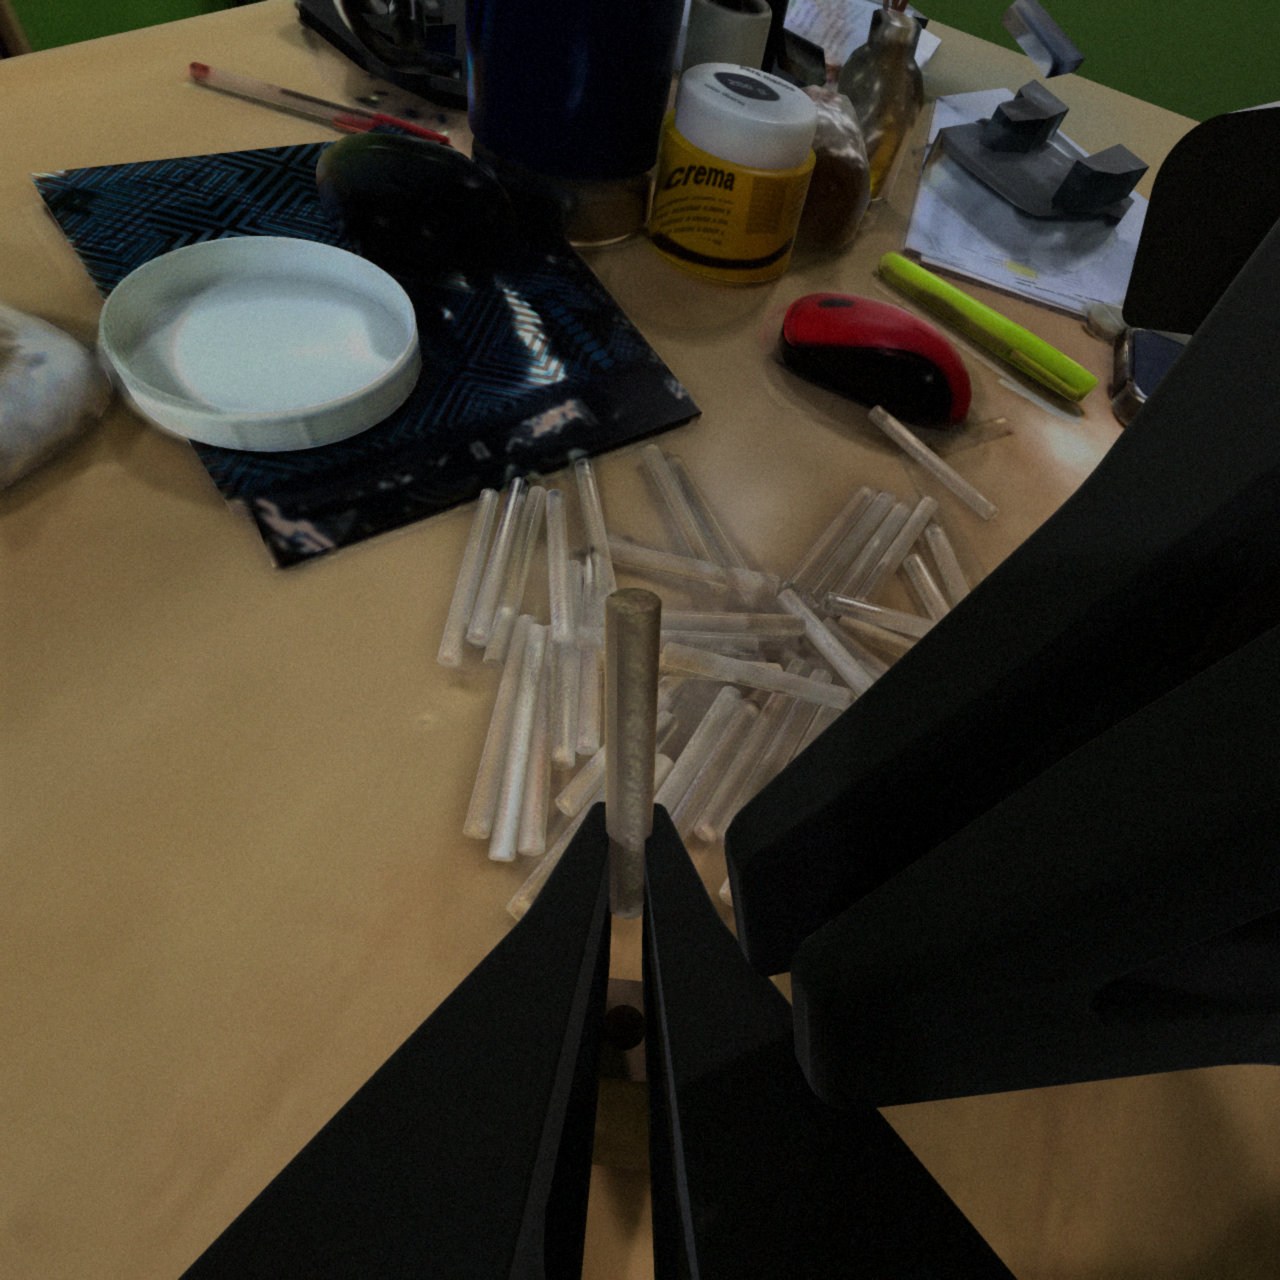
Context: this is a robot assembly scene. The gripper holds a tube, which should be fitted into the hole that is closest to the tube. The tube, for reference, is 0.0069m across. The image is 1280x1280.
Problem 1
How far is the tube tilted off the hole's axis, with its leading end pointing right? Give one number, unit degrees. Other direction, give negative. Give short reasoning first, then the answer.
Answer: Leading end at [628, 902]
50 mm back along its center line: [632, 624]
If it were straight, that would be at [637, 637]
The difference has a component of 5.5 px left
At about 8.43 px/mm, that's 5.5 / 8.43 = 0.7 mm
Its back end leans asin(0.7 / 50) = 1° that way, so its leading end points right
Answer: 1
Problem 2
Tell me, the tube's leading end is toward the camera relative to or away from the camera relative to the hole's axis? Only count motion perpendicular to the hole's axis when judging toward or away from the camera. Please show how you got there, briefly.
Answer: Leading end at [628, 902], hole at [624, 1026]
Gap along the axis ≈ 26.4 mm
Pushed straight in, it lands at [624, 992]
Its miss has a component of 34.5 px away from the camera
Scale that way ≈ 5.79 px/mm
Offset = 34.5 / 5.79 = 6.0 mm
Answer: away
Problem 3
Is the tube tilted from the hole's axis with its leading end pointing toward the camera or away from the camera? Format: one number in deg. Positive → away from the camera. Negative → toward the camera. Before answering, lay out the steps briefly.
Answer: Leading end at [628, 902]
50 mm back along its center line: [632, 624]
If it were straight, that would be at [637, 637]
The difference has a component of 14.1 px away from the camera
At about 4.49 px/mm, that's 14.1 / 4.49 = 3.1 mm
Its back end leans asin(3.1 / 50) = 4° that way, so its leading end points toward the camera
Answer: -4
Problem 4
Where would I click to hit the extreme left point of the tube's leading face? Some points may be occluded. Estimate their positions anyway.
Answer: [606, 901]
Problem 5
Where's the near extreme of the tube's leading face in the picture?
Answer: [627, 921]
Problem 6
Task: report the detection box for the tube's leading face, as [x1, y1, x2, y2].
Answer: [606, 884, 649, 921]
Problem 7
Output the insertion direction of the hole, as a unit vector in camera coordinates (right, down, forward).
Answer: [-0.03, 0.84, 0.54]
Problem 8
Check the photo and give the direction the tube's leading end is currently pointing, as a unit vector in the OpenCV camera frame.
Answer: [-0.02, 0.87, 0.49]
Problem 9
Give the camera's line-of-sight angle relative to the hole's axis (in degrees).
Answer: 26
